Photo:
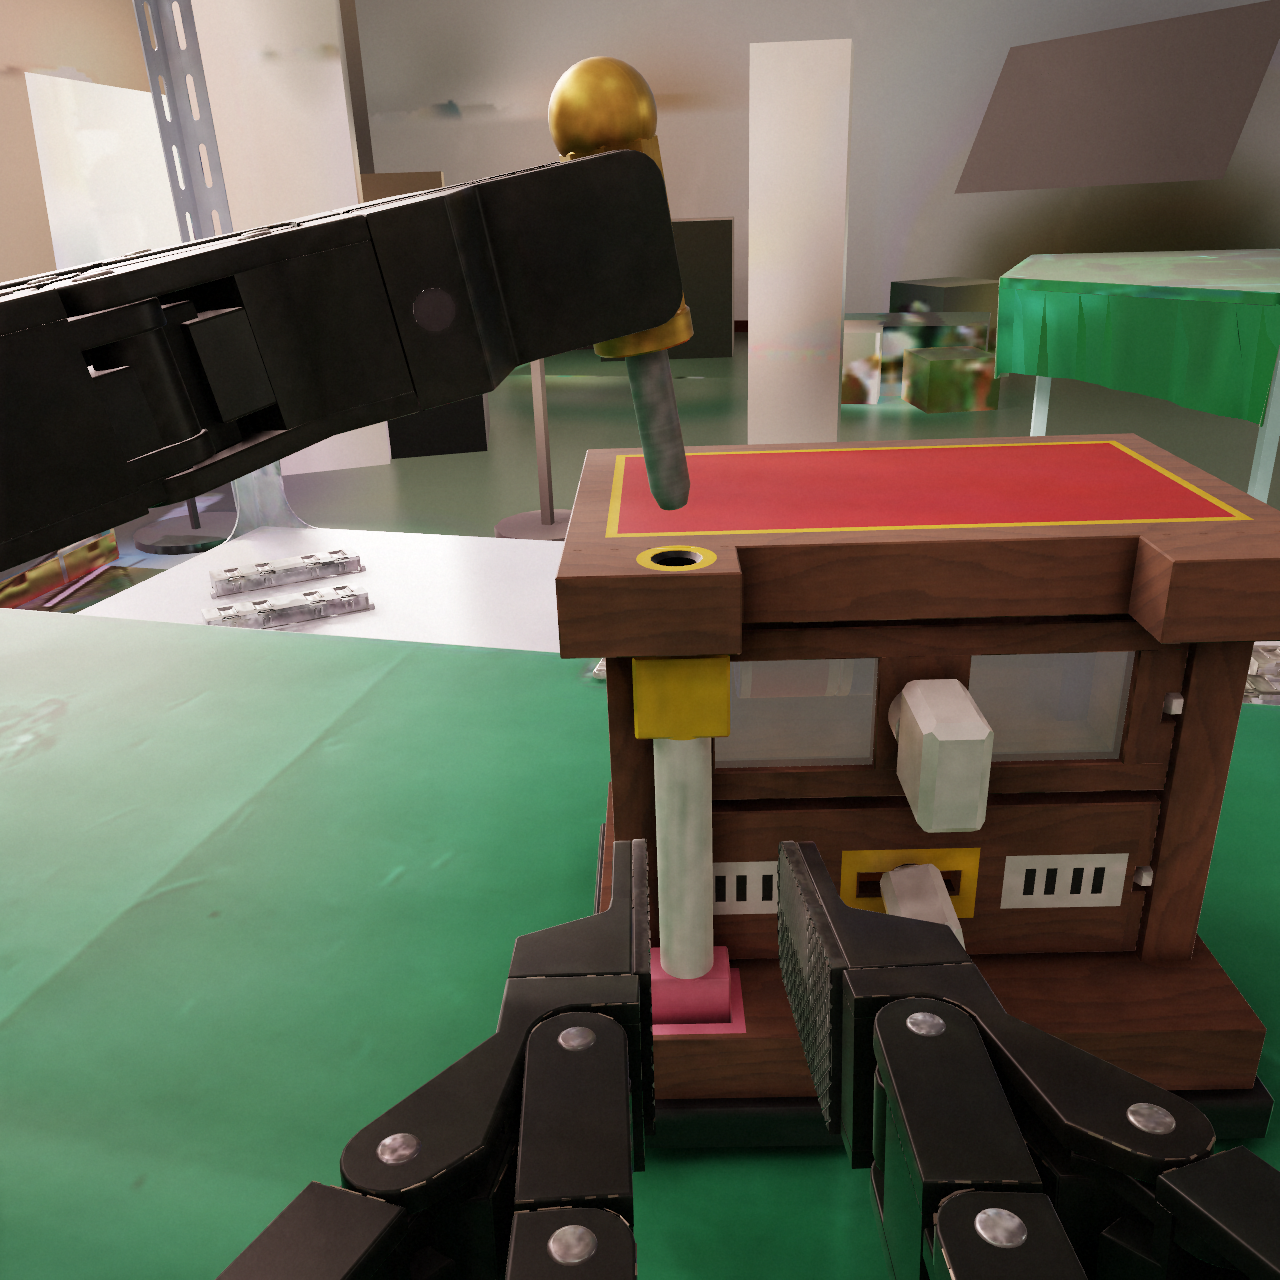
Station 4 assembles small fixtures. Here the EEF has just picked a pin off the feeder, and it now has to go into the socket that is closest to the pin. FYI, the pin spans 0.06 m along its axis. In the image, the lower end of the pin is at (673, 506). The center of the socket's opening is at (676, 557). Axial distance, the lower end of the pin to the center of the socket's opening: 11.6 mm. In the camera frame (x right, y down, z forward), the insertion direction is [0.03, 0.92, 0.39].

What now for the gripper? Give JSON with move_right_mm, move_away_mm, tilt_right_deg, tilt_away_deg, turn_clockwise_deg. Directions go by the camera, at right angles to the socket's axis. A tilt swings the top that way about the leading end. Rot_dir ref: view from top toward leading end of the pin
{"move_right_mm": 0.2, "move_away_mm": 10.5, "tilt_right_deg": 9, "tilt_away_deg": 3, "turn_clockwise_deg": 0}
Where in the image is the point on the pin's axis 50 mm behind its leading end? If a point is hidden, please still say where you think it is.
(607, 143)
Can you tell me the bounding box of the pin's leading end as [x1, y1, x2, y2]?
[657, 500, 690, 512]
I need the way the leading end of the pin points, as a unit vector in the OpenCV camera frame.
[0.18, 0.89, 0.43]
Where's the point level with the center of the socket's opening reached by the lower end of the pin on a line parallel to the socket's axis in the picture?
(675, 579)
